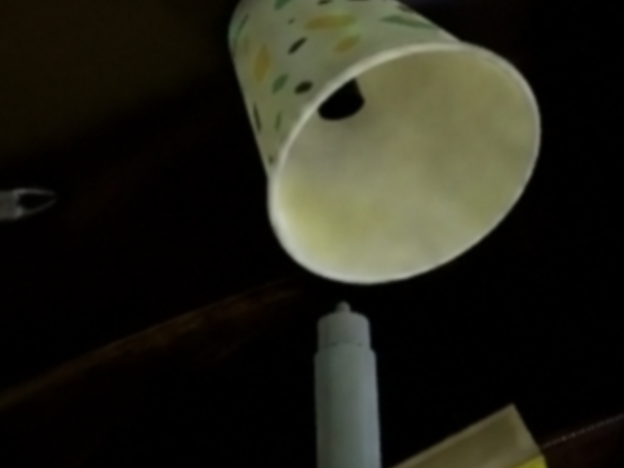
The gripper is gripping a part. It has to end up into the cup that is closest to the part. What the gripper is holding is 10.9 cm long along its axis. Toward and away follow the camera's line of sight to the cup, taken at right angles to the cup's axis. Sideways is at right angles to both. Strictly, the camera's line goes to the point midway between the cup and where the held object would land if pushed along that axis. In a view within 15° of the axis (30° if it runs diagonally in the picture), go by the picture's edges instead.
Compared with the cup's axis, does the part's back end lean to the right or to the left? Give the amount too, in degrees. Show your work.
Leading end at (342, 303)
30 mm back along its center line: (346, 405)
If it were straight, that would be at (382, 386)
The difference has a component of 42.7 px to the left
At about 3.91 px/mm, that's 42.7 / 3.91 = 10.9 mm
Its back end leans asin(10.9 / 30) = 21° that way, so its leading end points to the right
So: Left, 21 degrees
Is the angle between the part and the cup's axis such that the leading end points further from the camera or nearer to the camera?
Nearer
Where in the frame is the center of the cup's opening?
(413, 175)
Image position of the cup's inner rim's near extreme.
(360, 73)
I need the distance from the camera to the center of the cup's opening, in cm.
21.8 cm
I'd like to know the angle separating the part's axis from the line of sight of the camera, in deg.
61 degrees
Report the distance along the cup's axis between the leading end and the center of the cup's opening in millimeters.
30.8 mm
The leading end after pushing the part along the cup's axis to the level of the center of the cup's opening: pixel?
(306, 233)
